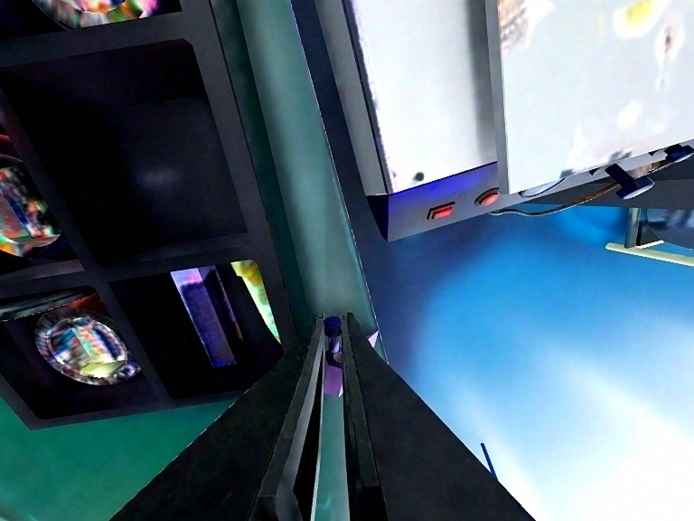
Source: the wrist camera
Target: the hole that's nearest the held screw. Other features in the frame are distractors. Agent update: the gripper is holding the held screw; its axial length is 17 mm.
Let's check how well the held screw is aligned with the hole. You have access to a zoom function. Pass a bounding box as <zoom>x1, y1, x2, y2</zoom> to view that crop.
<zoom>290, 290, 390, 390</zoom>
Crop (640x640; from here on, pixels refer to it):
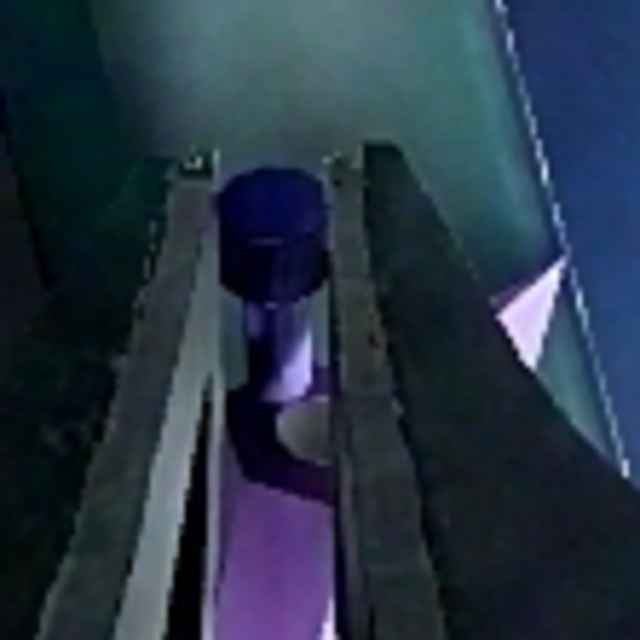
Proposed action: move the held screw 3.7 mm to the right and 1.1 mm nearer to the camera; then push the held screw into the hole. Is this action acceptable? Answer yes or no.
No. Tilt the held screw's rear end 10° to the right and 6° further from the camera, pivoting on its leading end. Then make that move, and guide it straight in.
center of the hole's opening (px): (317, 428)
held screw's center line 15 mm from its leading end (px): (273, 222)
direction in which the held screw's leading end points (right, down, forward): [0.00, 0.93, 0.38]
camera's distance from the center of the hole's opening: 11.1 cm
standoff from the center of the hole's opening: 2.2 mm
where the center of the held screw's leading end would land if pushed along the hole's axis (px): (273, 406)
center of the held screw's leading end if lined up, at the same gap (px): (323, 404)
